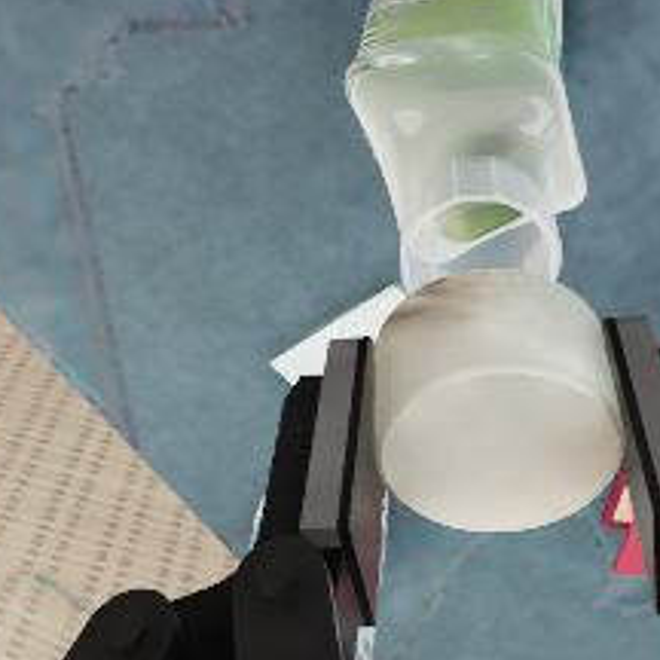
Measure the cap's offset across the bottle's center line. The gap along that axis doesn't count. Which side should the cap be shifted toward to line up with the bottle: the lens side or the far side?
the far side
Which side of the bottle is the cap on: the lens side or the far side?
the lens side
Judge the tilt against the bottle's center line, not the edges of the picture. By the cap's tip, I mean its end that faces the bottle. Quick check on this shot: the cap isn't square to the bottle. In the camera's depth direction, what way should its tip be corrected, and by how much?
Away from the camera, 7°
